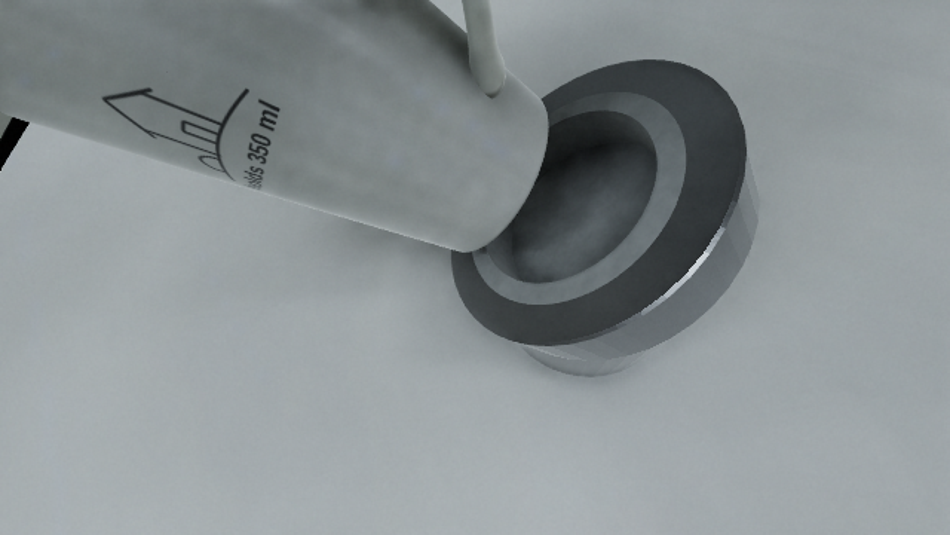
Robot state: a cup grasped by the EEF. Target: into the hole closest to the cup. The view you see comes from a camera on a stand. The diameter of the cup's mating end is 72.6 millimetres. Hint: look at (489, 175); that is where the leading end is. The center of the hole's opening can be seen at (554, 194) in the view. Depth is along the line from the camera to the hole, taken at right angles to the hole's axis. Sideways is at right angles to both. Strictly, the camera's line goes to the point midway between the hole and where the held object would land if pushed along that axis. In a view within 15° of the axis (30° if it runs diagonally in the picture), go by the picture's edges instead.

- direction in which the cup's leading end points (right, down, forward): [0.81, 0.29, 0.51]
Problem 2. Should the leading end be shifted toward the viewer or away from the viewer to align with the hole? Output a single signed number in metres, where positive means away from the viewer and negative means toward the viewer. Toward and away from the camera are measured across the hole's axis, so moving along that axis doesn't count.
-0.025
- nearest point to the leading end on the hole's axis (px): (537, 177)
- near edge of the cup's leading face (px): (521, 210)
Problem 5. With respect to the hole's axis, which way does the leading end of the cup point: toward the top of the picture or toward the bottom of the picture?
up
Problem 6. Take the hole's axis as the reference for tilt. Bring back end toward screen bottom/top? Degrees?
Toward screen top, 10°
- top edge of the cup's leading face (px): (535, 95)
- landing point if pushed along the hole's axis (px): (506, 189)
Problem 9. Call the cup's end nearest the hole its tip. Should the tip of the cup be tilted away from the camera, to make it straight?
Yes
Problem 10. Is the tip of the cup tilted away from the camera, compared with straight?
No
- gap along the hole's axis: 0.012 m
